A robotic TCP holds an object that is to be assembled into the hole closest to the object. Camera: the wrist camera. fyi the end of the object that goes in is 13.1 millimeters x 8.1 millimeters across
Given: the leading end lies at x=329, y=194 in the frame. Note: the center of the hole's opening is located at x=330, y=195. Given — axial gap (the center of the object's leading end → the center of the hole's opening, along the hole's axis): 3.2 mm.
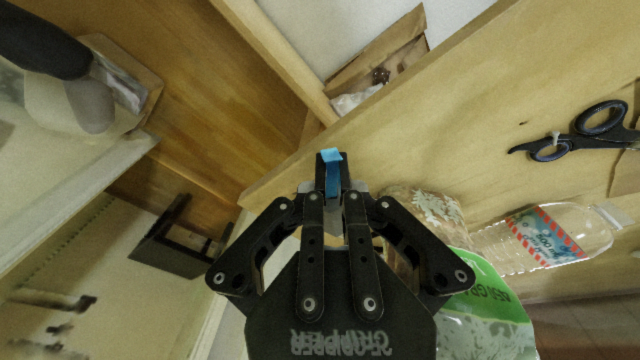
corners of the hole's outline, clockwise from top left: x=323, y=193, x=337, y=192, x=337, y=198, x=323, y=199
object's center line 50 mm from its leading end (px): x=329, y=158
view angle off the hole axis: 43°
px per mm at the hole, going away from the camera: 0.7
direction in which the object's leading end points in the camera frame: [0.03, 0.61, 0.79]
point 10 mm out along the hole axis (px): x=328, y=188
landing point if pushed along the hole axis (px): x=329, y=196
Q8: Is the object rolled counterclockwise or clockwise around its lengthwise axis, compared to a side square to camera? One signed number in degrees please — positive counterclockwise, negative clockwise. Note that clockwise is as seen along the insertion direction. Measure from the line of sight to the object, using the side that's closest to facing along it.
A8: 14
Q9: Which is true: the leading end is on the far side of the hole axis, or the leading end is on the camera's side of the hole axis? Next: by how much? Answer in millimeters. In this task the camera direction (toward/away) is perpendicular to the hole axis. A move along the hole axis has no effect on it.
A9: camera's side, 0.5 mm
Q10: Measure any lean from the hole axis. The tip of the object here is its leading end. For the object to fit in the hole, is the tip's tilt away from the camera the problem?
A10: Yes
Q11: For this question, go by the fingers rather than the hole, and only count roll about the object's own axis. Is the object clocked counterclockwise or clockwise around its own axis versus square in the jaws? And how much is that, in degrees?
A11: counterclockwise, 12°
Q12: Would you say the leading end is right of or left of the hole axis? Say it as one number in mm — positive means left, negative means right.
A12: 0.8
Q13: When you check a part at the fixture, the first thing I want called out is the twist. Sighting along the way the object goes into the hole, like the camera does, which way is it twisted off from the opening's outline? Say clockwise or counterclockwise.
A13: counterclockwise
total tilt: 13°
